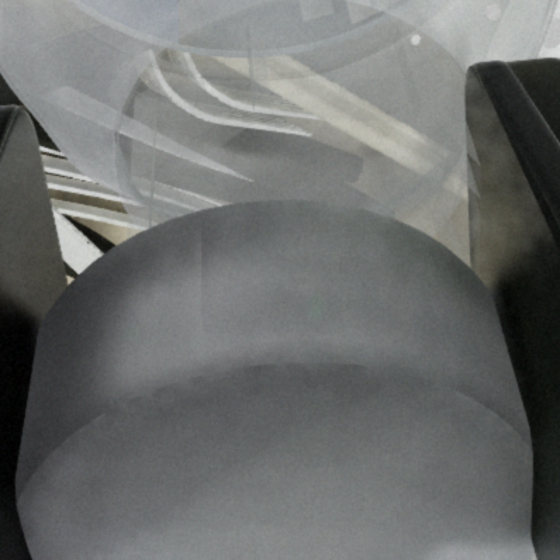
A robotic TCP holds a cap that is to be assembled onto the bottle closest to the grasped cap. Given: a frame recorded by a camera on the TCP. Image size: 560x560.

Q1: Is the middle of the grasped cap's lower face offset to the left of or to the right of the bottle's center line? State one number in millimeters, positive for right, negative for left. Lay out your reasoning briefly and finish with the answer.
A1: Leading end at [270, 369], bottle at [310, 248]
Gap along the axis ≈ 2.6 mm
Pushed straight on, it lands at [267, 336]
Its miss has a component of 52.1 px left
Scale that way ≈ 15.95 px/mm
Offset = 52.1 / 15.95 = 3.3 mm
Answer: -3.3
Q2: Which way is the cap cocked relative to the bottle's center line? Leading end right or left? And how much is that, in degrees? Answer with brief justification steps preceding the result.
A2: Leading end at [270, 369]
10 mm back along its center line: [280, 514]
If it were straight, that would be at [282, 513]
The difference has a component of 1.4 px left
At about 18.17 px/mm, that's 1.4 / 18.17 = 0.1 mm
Its rear end leans asin(0.1 / 10) = 1° that way, so its leading end points right
Answer: right, 1°
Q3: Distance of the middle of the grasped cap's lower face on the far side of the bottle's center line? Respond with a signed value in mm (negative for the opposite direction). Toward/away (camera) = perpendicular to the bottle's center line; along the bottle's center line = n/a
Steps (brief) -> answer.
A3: Leading end at [270, 369], bottle at [310, 248]
Gap along the axis ≈ 2.6 mm
Pushed straight on, it lands at [267, 336]
Its miss has a component of 82.5 px to the far side
Scale that way ≈ 11.28 px/mm
Offset = 82.5 / 11.28 = 7.3 mm
Answer: 7.3
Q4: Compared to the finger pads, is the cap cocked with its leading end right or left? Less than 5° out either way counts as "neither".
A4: neither
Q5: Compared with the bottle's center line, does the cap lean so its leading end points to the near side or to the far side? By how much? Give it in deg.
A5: 0°
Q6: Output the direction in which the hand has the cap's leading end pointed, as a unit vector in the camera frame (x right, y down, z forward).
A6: [-0.08, -0.55, 0.83]
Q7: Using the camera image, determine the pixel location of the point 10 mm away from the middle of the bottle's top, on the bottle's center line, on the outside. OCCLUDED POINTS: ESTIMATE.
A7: [328, 380]
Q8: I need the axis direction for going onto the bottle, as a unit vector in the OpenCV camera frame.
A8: [-0.09, -0.54, 0.84]
